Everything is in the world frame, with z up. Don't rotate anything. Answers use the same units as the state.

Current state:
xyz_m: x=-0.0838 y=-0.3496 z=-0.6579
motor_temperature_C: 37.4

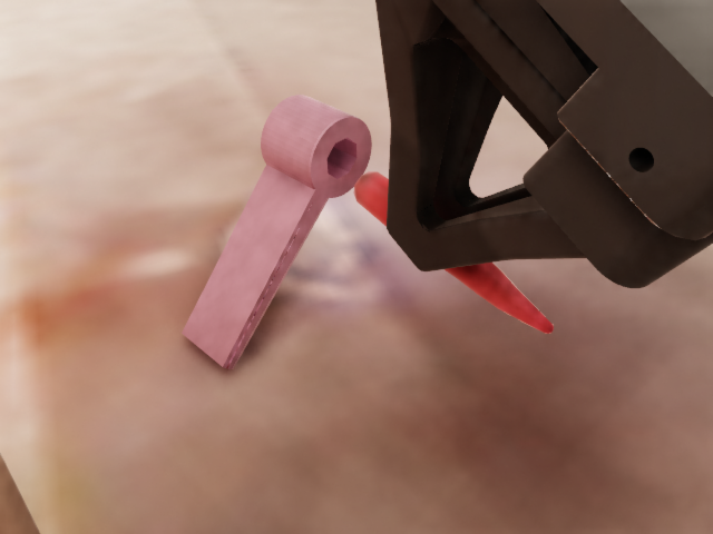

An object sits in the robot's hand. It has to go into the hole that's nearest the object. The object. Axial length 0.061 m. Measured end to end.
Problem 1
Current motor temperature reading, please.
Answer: 37.4 C
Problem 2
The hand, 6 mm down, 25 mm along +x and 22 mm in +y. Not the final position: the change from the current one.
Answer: x=0.0250 y=0.0220 z=-0.0060
